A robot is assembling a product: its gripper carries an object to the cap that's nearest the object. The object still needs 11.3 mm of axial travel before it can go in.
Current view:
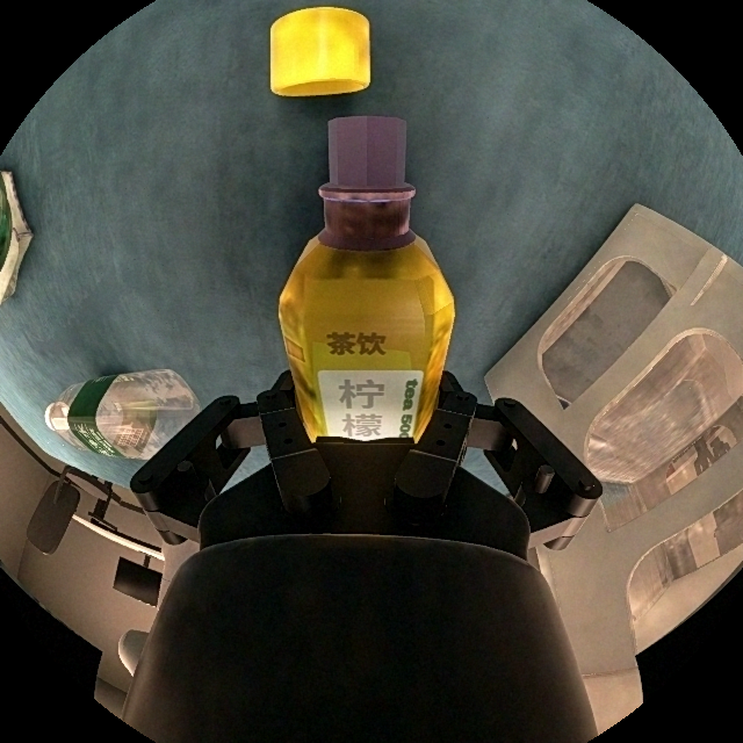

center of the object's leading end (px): (367, 119)
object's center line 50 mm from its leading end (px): (366, 257)
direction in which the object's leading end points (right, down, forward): [0.01, -0.73, -0.69]
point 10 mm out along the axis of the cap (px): (321, 117)
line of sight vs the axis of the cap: 79°
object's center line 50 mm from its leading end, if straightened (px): (367, 256)
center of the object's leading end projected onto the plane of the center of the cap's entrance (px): (367, 87)
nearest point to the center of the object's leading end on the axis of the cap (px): (321, 120)
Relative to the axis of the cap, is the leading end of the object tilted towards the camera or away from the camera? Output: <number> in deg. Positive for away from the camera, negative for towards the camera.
1
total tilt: 1°
